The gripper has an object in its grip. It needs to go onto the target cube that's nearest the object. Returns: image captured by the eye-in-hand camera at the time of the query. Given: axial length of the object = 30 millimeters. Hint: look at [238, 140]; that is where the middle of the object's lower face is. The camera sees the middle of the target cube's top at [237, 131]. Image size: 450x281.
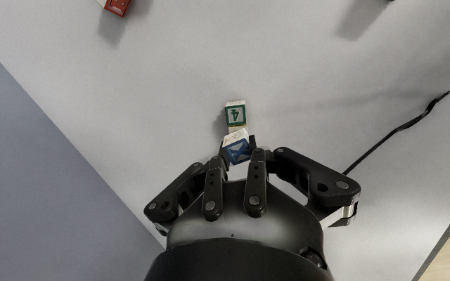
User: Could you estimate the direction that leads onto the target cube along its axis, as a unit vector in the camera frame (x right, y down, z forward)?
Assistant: [0.11, -0.45, 0.89]

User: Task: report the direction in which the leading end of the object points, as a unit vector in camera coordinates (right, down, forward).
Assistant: [0.10, -0.46, 0.88]

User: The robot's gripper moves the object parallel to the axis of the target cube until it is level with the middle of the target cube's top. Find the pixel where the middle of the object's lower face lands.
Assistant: [239, 131]

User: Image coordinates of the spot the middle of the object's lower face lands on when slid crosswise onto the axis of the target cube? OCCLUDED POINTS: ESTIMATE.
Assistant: [237, 140]

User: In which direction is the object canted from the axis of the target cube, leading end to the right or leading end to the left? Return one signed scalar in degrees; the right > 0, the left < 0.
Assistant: -0.6

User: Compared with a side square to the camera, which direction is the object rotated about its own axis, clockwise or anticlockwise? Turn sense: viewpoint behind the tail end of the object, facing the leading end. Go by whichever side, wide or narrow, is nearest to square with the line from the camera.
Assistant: anticlockwise

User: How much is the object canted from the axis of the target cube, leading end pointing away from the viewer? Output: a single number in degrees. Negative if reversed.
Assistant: -0.6

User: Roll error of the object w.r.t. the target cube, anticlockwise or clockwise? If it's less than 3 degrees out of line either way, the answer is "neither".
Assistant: anticlockwise

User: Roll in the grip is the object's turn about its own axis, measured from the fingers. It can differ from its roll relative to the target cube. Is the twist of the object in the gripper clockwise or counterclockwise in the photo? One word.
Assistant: counterclockwise

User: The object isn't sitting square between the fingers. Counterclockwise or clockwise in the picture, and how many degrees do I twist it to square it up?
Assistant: Clockwise, 12.8°
